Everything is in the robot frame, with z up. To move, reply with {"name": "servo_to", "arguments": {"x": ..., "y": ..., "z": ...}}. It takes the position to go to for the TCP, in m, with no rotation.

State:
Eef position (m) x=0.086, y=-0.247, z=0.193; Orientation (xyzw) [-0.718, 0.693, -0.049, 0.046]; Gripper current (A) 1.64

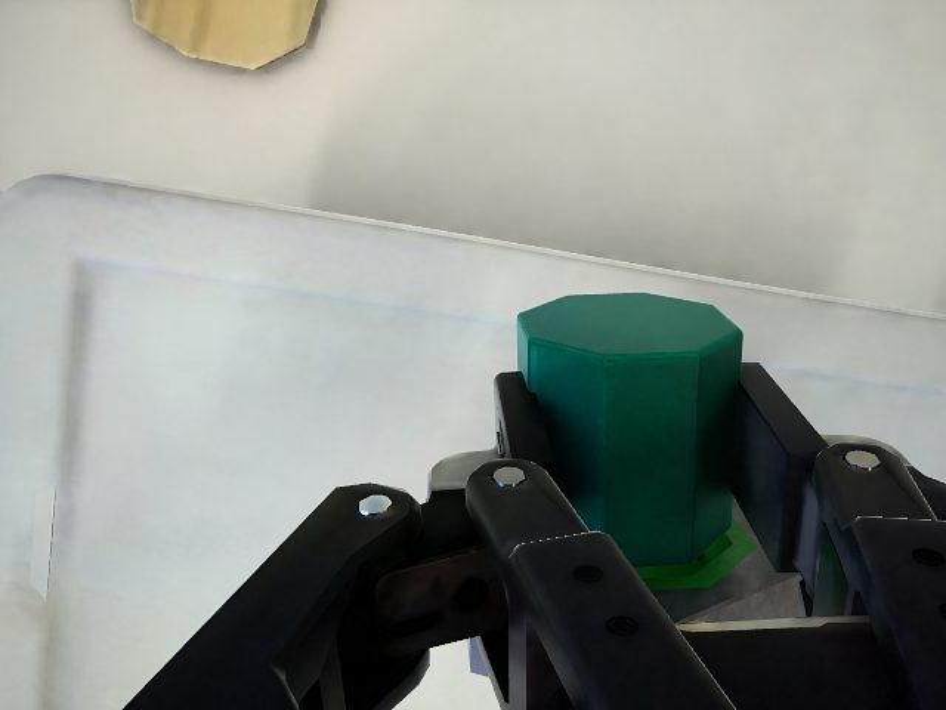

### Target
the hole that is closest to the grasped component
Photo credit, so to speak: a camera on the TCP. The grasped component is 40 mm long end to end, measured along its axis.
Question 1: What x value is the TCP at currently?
0.086
